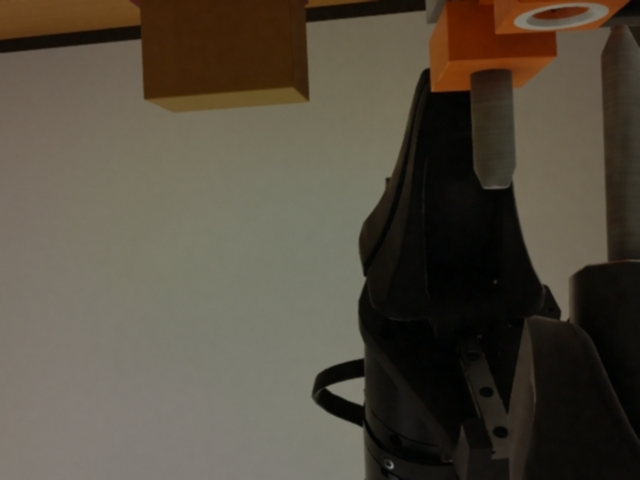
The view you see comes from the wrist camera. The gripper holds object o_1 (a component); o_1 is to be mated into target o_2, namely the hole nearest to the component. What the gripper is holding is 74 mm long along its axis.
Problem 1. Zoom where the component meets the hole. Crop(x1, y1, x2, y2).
crop(390, 0, 640, 250)
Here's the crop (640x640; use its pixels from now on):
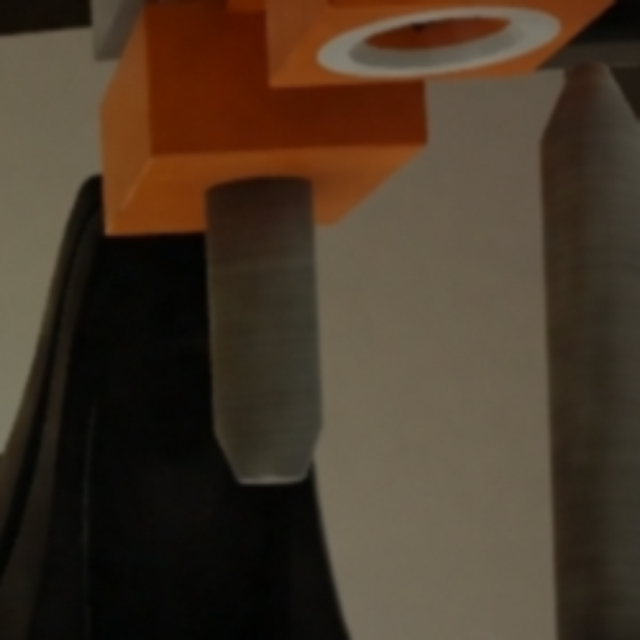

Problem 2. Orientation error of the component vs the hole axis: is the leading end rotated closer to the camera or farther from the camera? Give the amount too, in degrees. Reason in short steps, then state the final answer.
If it were straight, the component would be seen about 76° from end-on
It's seen about 62° from end-on
Its back end leans 76 - 62 = 14° closer to the camera, so its leading end points farther from the camera
Final answer: 14 degrees farther

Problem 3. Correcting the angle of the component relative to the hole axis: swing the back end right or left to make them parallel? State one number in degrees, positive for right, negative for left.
1

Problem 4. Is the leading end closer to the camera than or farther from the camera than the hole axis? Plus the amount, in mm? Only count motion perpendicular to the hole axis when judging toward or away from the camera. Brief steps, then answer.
Leading end at (587, 66), hole at (436, 43)
Gap along the axis ≈ 2.9 mm
Pushed straight in, it lands at (585, 20)
Its miss has a component of 3.0 px closer to the camera
Scale that way ≈ 4.26 px/mm
Offset = 3.0 / 4.26 = 0.7 mm
Final answer: 0.7 mm closer

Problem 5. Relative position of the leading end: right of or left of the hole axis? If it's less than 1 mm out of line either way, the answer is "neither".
Right

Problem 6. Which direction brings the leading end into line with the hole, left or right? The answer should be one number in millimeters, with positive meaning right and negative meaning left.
-9.0
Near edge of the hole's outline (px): (432, 21)
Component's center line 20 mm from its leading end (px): (599, 367)
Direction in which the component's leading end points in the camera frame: [0.05, -0.97, 0.23]
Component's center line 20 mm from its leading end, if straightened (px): (602, 385)
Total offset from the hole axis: 9.0 mm
